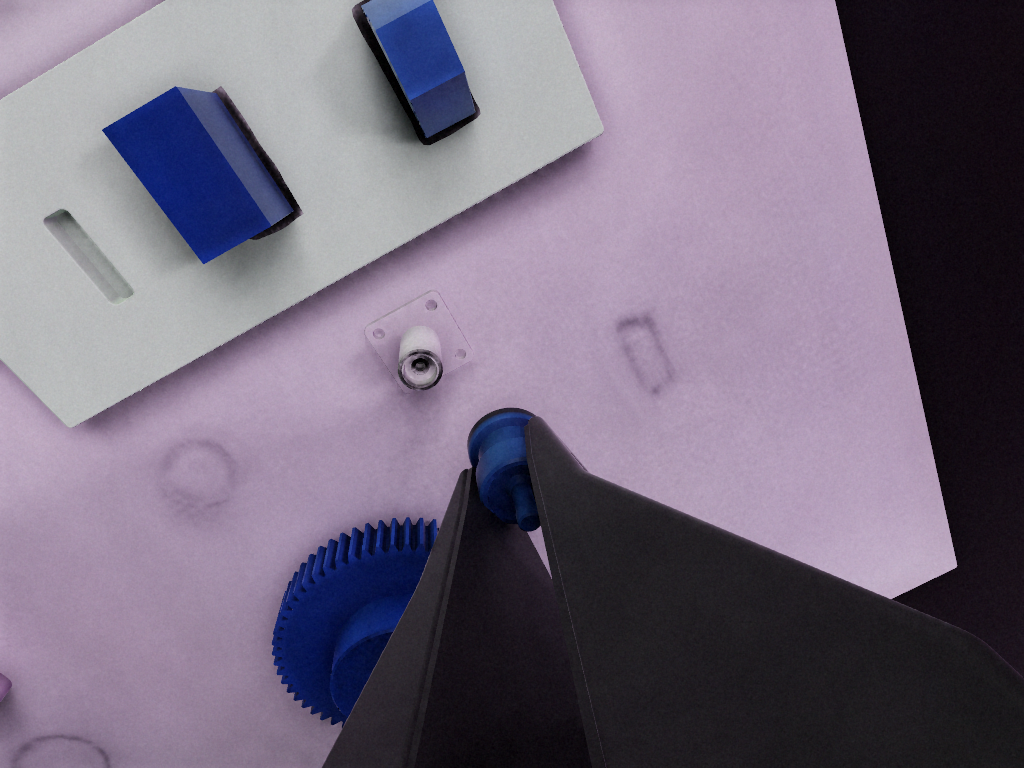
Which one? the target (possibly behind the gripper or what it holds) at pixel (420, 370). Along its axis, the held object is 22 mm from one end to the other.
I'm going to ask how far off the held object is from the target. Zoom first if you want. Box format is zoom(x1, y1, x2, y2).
zoom(340, 250, 630, 540)
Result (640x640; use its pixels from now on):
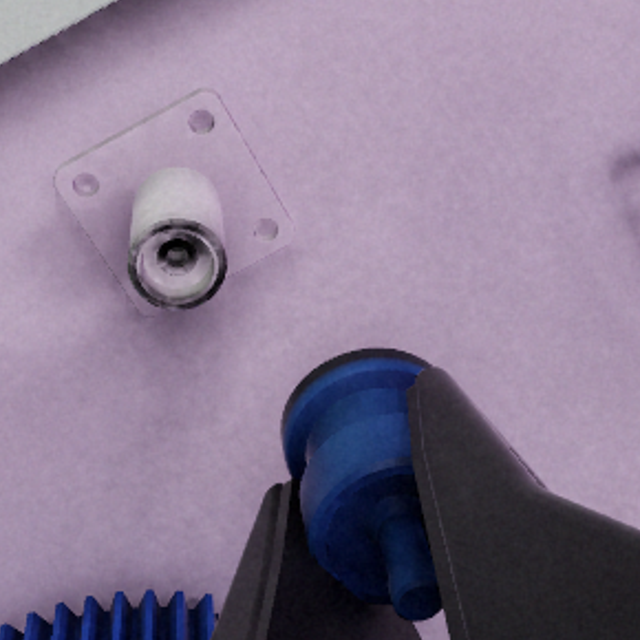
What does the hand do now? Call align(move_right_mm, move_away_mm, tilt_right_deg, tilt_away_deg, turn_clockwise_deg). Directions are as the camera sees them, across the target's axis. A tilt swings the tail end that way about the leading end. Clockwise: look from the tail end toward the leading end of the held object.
align(-13.6, -10.9, -1, -5, 0)
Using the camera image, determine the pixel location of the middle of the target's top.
(177, 266)
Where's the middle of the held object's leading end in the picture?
(368, 421)
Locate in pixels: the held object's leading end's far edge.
(376, 492)
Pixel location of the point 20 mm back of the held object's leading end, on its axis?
(414, 584)
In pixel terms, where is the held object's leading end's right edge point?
(455, 406)
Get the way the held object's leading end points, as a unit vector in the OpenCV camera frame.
[-0.16, -0.47, 0.87]
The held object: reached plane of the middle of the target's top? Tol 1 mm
No
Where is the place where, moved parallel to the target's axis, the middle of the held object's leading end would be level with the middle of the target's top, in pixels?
(349, 355)
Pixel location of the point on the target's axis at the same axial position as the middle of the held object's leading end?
(177, 326)
